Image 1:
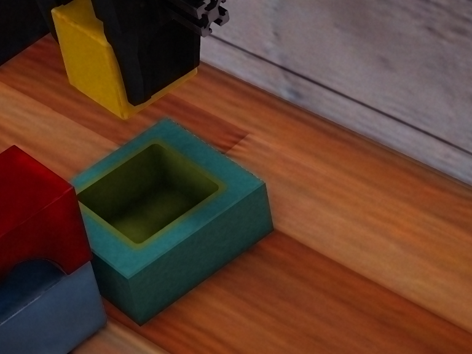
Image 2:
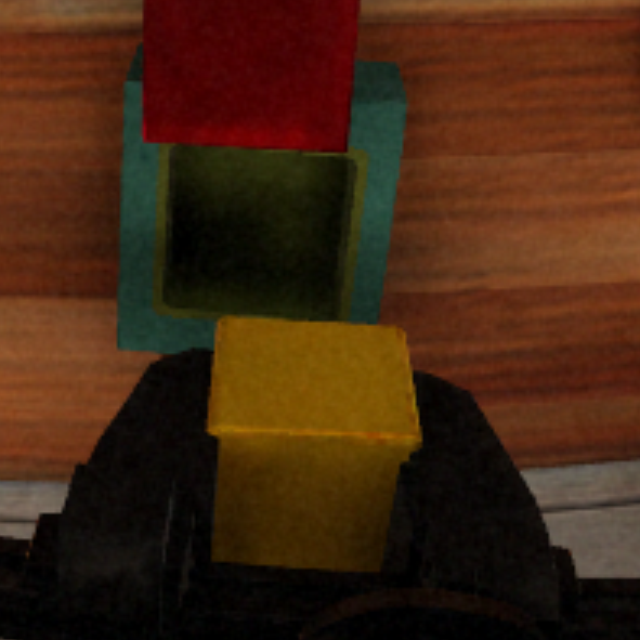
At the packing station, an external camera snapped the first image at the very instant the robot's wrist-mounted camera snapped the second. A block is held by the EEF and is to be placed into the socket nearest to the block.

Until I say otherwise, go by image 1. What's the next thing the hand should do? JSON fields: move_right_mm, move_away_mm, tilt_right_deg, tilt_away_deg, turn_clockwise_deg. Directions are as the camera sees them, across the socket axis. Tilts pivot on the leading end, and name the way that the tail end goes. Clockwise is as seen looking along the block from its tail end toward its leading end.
{"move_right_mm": -4.1, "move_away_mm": -13.0, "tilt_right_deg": 0, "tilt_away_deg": -1, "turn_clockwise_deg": 1}
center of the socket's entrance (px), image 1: (147, 192)
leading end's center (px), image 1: (133, 79)
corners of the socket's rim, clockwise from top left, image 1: (73, 196), (155, 142), (221, 187), (138, 245)
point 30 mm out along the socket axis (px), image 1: (129, 120)
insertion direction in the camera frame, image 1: [0.14, 0.73, 0.67]
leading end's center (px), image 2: (304, 395)
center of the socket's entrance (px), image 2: (257, 235)
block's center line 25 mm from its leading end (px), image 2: (306, 497)
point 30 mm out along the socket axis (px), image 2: (251, 323)
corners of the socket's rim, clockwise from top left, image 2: (169, 143), (358, 158), (338, 320), (162, 307)
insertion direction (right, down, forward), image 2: [0.02, -0.31, 0.95]
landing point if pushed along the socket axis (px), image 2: (302, 286)
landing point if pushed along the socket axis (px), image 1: (153, 163)
